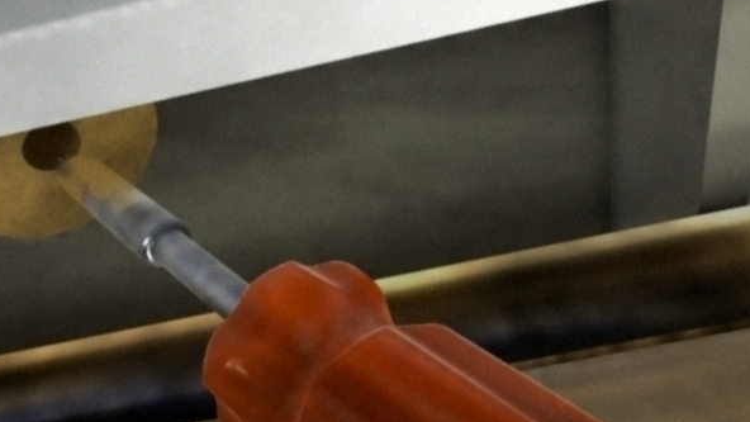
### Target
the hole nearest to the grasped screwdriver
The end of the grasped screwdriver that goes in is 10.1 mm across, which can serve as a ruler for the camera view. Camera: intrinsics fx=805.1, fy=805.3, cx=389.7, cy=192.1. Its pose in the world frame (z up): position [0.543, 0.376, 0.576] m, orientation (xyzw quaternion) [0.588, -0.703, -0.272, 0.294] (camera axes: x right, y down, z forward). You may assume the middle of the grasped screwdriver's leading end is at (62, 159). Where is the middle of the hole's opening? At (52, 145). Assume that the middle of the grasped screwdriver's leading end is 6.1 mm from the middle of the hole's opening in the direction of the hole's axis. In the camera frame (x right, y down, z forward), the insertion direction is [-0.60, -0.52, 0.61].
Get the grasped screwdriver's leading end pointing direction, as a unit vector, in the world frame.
[-0.25, 0.59, -0.76]
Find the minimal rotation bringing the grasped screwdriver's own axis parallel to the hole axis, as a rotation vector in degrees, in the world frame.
[-6, -11, -7]
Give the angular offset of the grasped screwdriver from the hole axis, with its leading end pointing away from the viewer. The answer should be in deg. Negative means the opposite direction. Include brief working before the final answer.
If it were straight, the grasped screwdriver would be seen about 36° from end-on
It's seen about 24° from end-on
Its tail end leans 36 - 24 = 12° toward the viewer, so its leading end points away from the viewer
Final answer: +12
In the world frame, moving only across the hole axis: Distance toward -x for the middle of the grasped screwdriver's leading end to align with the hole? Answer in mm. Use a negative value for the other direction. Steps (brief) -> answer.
Move to the right ≈ -0.2 mm, along [0.04, -0.85, -0.53]
Move away from the viewer ≈ -0.5 mm, along [-1.00, -0.04, 0.00]
x: -0.2 × 0.04 + -0.5 × -1.0 = 0.5 mm
Final answer: -0.5
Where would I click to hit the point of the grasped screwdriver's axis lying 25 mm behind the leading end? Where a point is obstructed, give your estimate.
(99, 189)
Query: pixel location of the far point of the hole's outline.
(65, 165)
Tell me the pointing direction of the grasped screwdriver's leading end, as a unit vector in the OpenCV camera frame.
[-0.62, -0.30, 0.72]
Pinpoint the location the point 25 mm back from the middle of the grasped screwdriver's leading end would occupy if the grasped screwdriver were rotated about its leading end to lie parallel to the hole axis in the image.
(100, 214)
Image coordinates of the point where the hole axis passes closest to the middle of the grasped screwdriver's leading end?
(60, 158)
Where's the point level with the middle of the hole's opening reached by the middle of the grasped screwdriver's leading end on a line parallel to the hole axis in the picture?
(53, 146)
